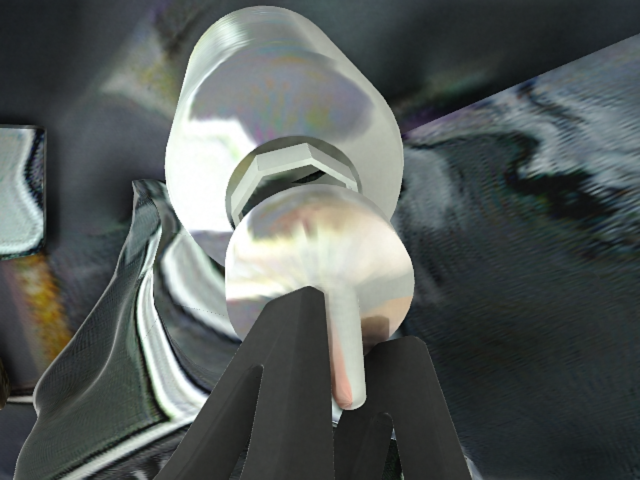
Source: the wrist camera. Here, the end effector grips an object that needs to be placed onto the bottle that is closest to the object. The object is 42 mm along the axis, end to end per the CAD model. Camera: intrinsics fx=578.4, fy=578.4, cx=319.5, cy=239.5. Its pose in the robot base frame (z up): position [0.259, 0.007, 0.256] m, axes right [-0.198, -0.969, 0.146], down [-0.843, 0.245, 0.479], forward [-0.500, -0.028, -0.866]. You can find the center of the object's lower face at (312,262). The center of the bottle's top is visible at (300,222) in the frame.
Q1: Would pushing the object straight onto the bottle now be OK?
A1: Not yet. Move the object 3 mm toward the viewer. Then slide it straight on.
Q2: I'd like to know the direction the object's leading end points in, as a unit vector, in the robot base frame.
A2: [0.00, 0.01, -1.00]
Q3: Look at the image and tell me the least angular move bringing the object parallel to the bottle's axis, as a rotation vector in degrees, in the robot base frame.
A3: [-1, 0, 0]
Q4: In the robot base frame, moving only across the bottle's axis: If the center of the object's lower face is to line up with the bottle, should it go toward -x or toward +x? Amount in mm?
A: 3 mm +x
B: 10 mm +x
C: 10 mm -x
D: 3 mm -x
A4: A
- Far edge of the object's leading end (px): (330,328)
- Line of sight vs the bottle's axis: 28°
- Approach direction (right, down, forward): [-0.15, -0.48, 0.87]
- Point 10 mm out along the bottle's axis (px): (305,242)
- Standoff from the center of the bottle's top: 14 mm
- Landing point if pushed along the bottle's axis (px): (304,231)
